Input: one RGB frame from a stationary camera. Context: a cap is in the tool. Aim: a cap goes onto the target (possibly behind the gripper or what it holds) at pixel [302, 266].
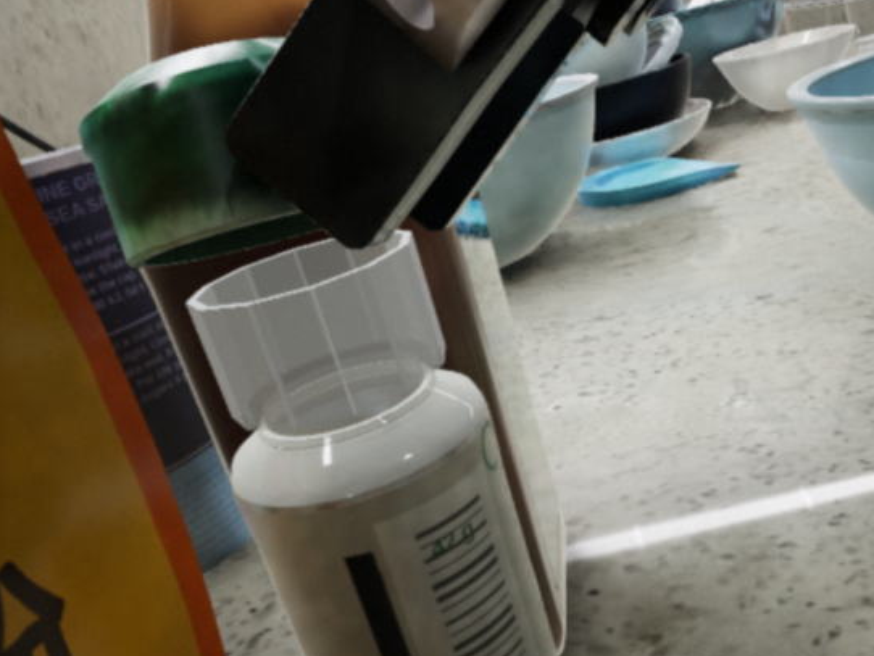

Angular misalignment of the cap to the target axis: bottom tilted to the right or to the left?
left

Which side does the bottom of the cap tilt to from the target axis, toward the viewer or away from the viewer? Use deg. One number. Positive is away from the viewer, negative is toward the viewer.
-13

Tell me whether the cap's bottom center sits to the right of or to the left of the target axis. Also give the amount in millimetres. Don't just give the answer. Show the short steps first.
Bottom at (271, 234), target at (302, 266)
Gap along the axis ≈ 5.6 mm
Pushed straight on, it lands at (284, 271)
Its miss has a component of 18.4 px to the left
Scale that way ≈ 7.0 px/mm
Offset = 18.4 / 7.0 = 2.6 mm
So: 2.6 mm left
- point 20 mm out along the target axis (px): (254, 129)
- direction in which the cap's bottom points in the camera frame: [0.27, 0.95, 0.13]
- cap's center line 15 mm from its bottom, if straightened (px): (233, 129)
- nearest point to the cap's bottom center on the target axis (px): (289, 229)
